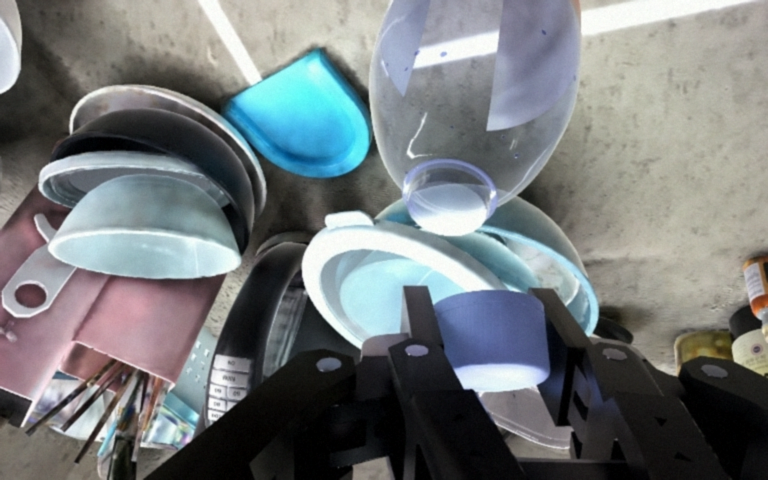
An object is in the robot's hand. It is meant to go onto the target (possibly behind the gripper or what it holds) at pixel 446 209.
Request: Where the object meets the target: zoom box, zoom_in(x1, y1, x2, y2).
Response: zoom_in(350, 100, 630, 380)
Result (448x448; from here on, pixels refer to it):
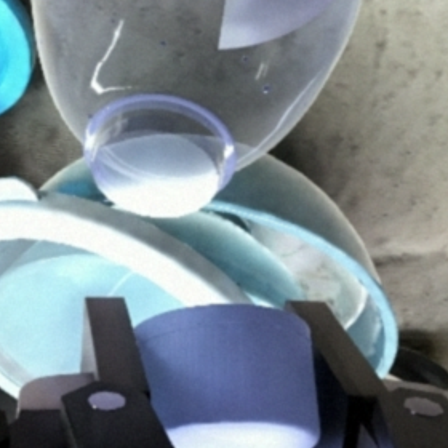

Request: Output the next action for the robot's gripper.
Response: Swing the object's back end 11° to the left and 12° nearer to the camera, pivoting on its leading end. Move the object 15.6 mm to the left and 2.6 mm further from the camera. Then push it straight on.

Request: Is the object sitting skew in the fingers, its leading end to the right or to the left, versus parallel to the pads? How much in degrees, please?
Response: 0°
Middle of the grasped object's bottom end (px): [217, 337]
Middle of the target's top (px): [153, 175]
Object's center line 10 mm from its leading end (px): [221, 395]
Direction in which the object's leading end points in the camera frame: [0.01, -0.89, 0.46]
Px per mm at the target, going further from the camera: 3.4
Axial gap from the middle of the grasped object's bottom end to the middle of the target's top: 36.3 mm
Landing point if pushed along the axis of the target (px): [235, 178]
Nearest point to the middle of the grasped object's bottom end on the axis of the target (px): [124, 329]
